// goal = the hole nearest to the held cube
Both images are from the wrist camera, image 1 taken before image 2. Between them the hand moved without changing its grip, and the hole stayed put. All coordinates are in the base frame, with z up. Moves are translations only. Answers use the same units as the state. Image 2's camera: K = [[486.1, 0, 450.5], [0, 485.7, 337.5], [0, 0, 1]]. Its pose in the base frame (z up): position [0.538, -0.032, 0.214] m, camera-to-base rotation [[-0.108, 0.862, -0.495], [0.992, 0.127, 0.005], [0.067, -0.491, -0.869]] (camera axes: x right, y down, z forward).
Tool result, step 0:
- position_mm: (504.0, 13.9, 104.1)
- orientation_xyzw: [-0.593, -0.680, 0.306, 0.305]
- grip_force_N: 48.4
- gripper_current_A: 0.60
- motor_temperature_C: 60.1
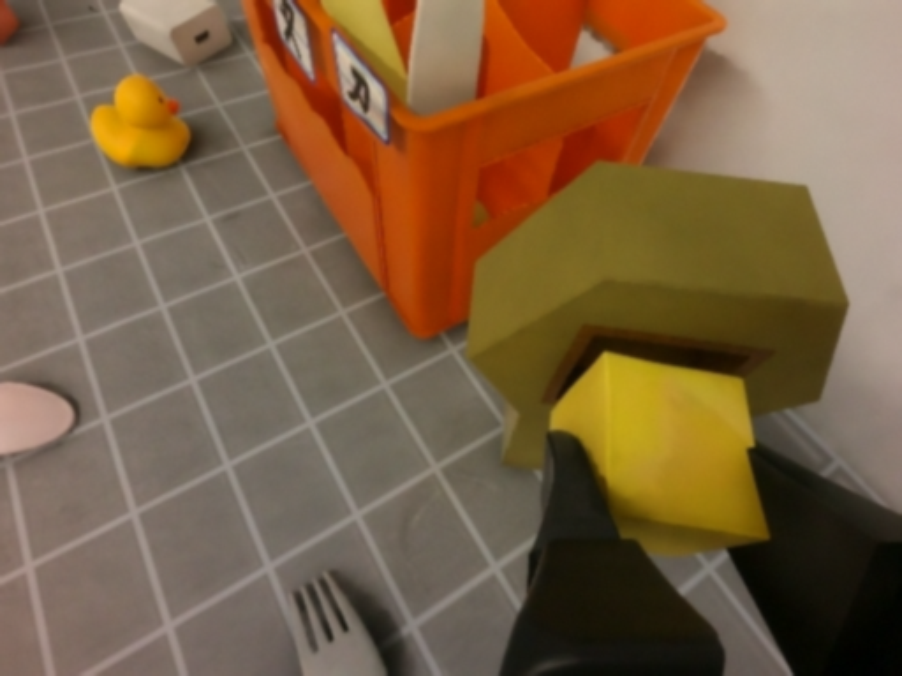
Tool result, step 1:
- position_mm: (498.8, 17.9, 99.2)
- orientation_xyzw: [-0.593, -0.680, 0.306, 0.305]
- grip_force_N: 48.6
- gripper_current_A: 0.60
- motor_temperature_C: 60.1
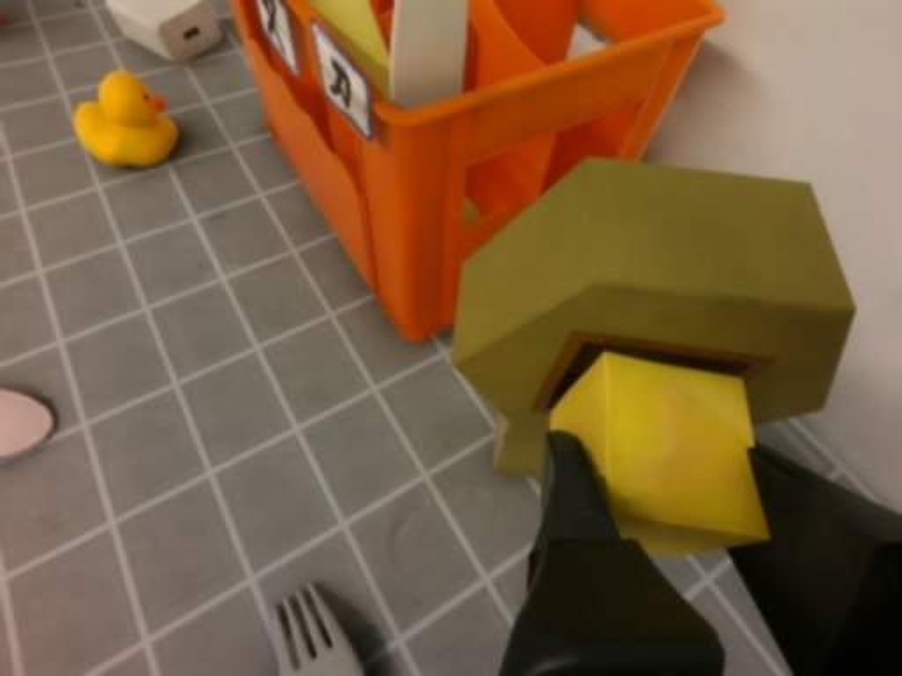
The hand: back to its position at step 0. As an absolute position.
(504.0, 13.9, 104.1)

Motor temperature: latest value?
60.1 C
